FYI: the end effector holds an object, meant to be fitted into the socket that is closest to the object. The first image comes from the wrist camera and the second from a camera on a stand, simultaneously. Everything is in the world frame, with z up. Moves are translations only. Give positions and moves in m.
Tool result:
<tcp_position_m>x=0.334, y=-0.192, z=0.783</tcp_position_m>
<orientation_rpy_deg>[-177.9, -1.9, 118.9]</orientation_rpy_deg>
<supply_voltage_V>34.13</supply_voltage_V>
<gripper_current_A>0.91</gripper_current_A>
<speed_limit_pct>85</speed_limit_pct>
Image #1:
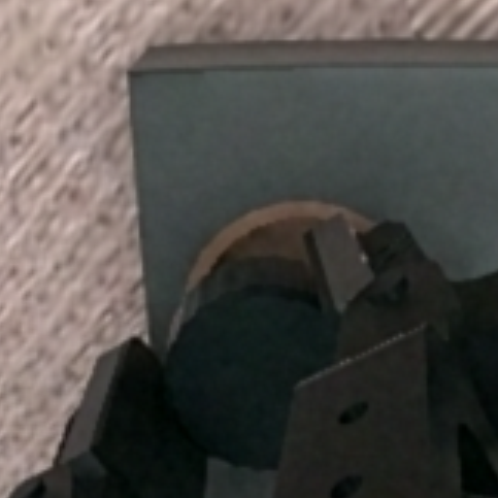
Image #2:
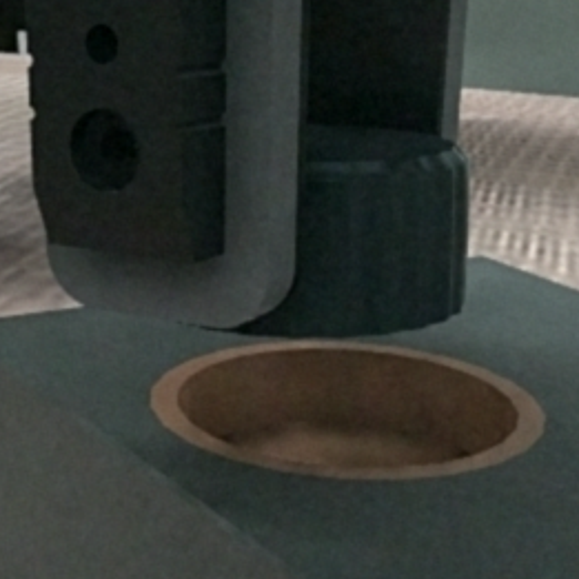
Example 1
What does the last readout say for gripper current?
0.91 A
